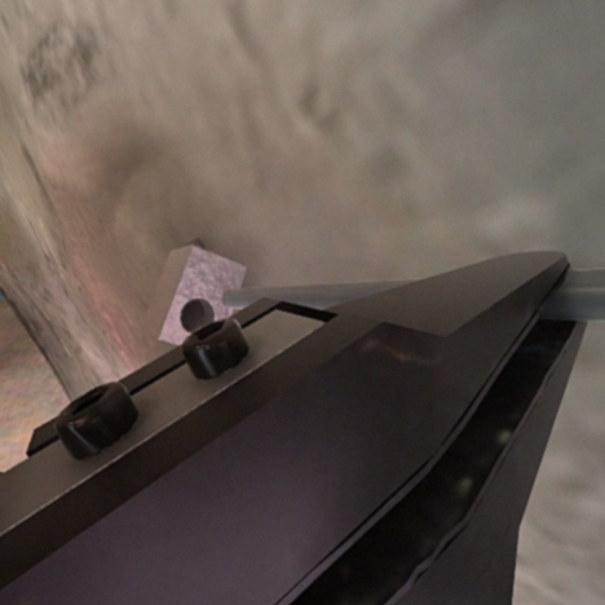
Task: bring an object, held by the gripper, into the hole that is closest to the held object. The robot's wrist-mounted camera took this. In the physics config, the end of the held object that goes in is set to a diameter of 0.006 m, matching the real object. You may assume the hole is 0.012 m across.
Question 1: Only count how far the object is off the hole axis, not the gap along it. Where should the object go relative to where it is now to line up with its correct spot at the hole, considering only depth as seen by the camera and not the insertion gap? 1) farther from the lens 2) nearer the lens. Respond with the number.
2
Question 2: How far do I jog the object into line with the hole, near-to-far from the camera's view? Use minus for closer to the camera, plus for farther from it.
-4 mm
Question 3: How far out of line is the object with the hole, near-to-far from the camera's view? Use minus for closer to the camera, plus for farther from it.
+4 mm
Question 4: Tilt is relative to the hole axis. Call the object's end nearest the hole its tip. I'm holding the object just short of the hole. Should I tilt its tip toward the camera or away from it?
Away from the camera.
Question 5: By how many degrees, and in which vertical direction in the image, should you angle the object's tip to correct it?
3.8° up
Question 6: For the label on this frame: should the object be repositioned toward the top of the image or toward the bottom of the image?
Bottom
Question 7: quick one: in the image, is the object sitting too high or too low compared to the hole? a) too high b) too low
a
